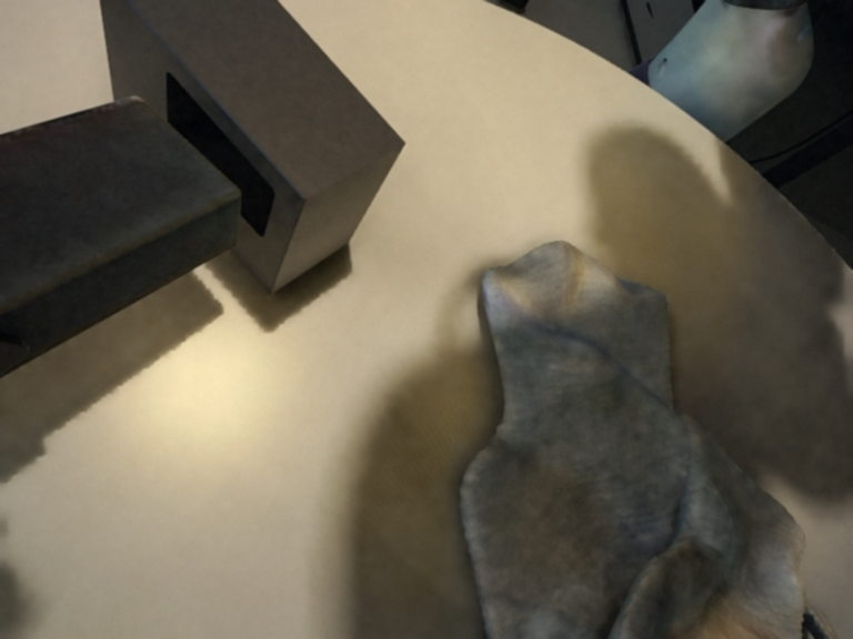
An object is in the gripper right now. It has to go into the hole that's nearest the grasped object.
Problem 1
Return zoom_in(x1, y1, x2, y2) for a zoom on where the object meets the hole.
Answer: zoom_in(0, 0, 380, 380)
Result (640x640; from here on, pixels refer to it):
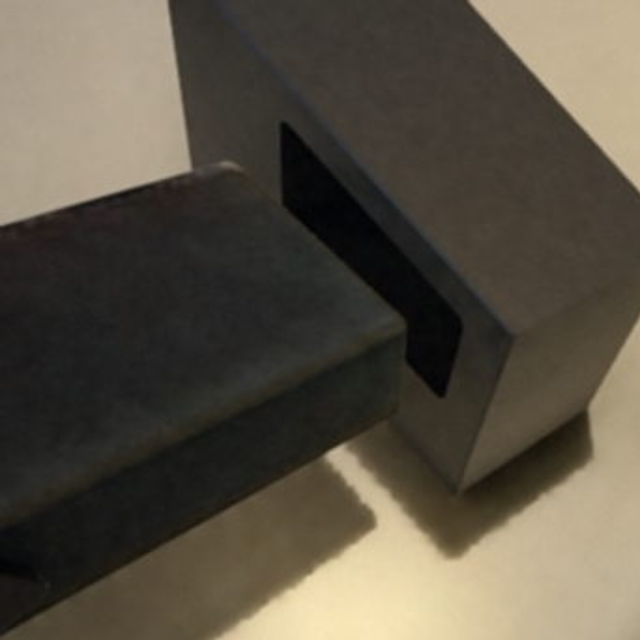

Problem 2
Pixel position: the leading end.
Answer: (323, 288)

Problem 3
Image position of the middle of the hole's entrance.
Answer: (367, 269)

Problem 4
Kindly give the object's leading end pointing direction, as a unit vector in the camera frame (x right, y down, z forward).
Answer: [0.58, -0.54, 0.61]

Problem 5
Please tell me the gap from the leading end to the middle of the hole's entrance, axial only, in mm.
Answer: 10.4

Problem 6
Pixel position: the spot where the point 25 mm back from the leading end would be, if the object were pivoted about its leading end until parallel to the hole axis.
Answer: (205, 341)

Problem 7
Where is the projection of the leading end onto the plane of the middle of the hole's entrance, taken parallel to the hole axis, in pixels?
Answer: (367, 268)

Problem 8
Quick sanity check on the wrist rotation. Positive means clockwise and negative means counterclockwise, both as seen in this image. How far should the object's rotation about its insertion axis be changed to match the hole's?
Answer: 9°

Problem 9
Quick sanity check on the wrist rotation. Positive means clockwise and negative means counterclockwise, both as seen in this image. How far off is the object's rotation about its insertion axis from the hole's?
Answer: -9°

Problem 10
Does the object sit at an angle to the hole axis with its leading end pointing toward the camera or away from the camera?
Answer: away

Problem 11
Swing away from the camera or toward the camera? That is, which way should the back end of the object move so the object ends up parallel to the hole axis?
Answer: away

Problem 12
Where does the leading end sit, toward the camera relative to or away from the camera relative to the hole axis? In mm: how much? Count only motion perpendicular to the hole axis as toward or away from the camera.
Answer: 0.3 mm toward

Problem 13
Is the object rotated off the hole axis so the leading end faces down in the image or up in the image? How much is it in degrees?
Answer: 1 degree down
